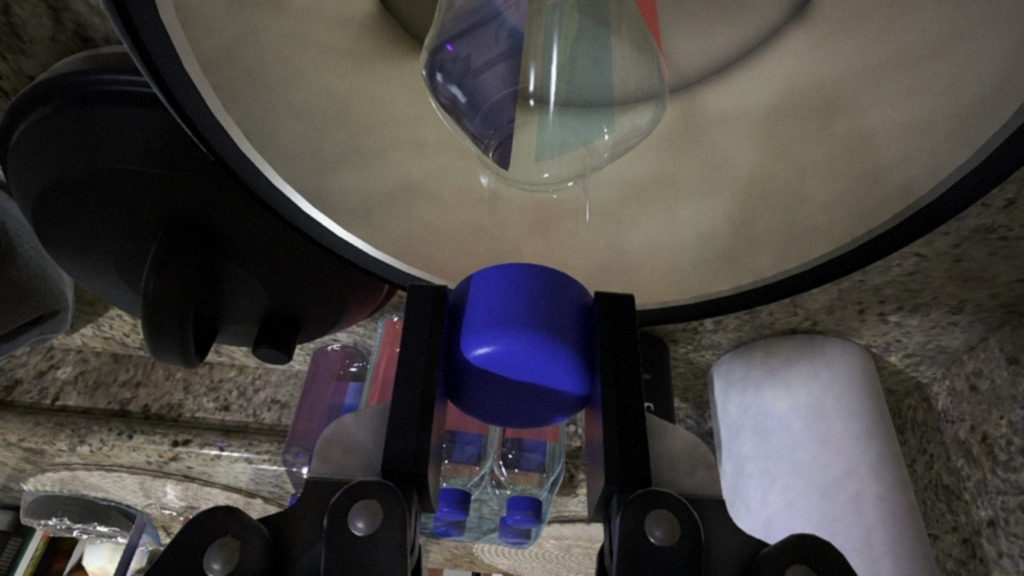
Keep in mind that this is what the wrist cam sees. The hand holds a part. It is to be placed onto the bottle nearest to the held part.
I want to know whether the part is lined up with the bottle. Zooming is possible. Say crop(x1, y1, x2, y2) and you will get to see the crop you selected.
crop(380, 70, 730, 420)
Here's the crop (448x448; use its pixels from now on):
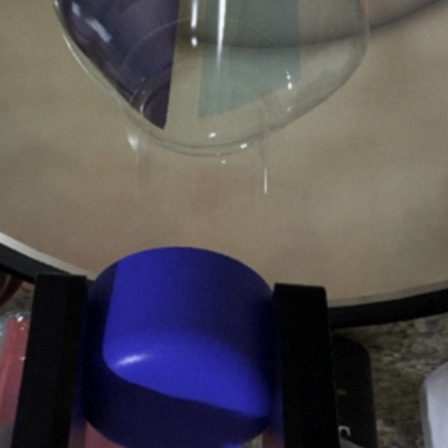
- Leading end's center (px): (181, 313)
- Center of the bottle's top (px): (200, 180)
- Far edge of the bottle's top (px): (197, 223)
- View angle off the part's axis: 49°
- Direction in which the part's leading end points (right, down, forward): [0.06, -0.73, 0.68]
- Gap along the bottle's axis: 31.5 mm
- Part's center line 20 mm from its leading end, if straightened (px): (173, 425)
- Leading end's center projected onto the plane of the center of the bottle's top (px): (192, 172)
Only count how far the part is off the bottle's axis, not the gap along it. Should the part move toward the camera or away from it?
away
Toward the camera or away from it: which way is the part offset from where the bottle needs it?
Toward
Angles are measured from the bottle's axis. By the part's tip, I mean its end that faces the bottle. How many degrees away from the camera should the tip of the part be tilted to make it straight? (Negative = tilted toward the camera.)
-8°
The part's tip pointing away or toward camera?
away
